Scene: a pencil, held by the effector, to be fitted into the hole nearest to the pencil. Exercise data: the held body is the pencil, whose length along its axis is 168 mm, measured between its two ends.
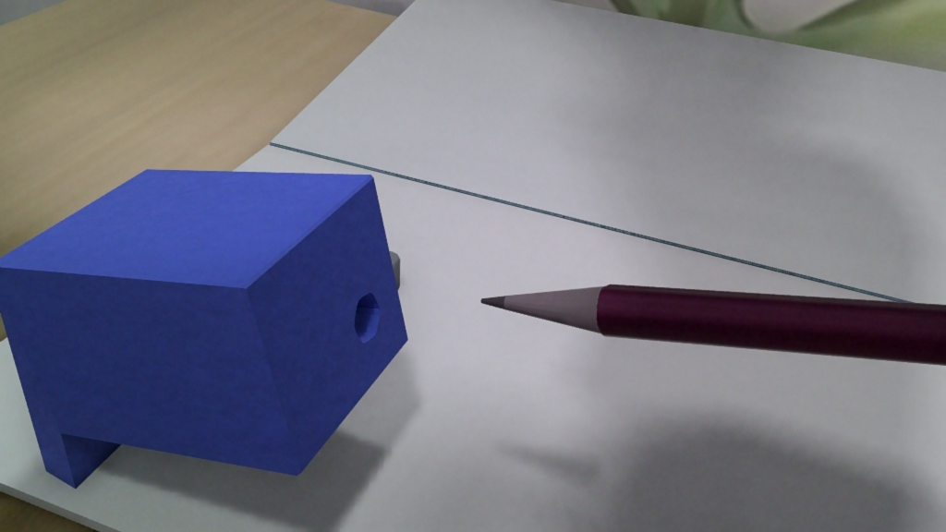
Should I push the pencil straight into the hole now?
Not yet. Shift the pencil 4.7 mm down in the image and 8.2 mm away from the camera. Then slide it straight in.
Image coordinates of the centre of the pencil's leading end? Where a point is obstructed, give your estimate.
(481, 300)
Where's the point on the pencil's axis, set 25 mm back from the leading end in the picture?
(628, 311)
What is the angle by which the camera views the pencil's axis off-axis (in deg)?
66
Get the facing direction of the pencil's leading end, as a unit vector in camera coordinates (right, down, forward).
[-0.91, -0.05, 0.41]
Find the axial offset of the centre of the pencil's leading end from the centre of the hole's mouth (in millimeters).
26.2
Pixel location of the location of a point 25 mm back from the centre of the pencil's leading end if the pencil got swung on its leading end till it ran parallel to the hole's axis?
(628, 313)
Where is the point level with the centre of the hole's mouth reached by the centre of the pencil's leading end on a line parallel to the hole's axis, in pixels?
(346, 289)
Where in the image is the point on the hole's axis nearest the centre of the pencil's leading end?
(497, 330)
